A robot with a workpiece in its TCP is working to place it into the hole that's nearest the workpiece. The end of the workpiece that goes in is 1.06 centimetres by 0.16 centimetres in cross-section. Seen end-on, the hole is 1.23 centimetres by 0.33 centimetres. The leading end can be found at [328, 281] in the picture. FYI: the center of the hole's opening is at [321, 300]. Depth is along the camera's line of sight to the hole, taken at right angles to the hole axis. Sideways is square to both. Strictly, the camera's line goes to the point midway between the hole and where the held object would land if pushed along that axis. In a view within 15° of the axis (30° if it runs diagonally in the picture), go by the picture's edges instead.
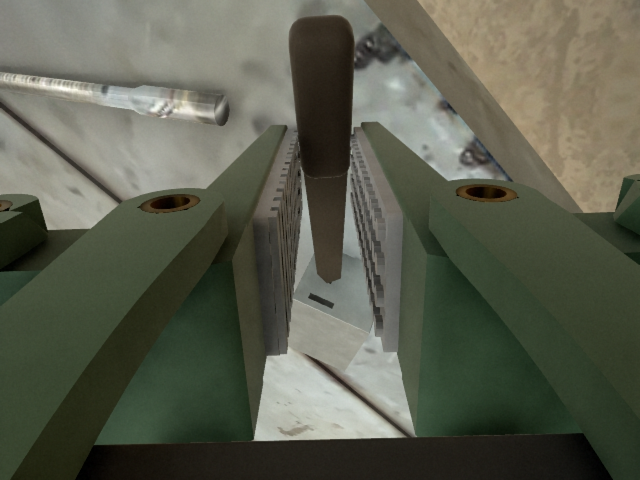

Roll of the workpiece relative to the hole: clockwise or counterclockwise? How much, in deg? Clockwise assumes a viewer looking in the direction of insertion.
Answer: counterclockwise, 25°
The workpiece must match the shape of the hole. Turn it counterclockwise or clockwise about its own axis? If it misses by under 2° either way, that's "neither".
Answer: clockwise
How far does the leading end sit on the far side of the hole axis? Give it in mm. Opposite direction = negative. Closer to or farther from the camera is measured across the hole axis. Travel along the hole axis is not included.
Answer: -0.7
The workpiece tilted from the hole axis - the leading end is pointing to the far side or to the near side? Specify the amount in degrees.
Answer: far side, 15°
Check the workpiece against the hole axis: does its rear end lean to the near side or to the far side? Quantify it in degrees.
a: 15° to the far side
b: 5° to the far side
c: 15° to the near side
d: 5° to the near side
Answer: c
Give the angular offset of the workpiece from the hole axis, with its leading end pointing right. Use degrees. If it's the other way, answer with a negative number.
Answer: 11
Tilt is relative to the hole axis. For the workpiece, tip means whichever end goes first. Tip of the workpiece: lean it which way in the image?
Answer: Left
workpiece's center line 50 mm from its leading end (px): [326, 218]
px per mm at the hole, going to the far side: 1.8
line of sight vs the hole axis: 35°
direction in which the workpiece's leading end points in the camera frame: [0.03, 0.51, 0.86]
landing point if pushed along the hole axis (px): [319, 301]
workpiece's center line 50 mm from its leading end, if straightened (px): [364, 201]
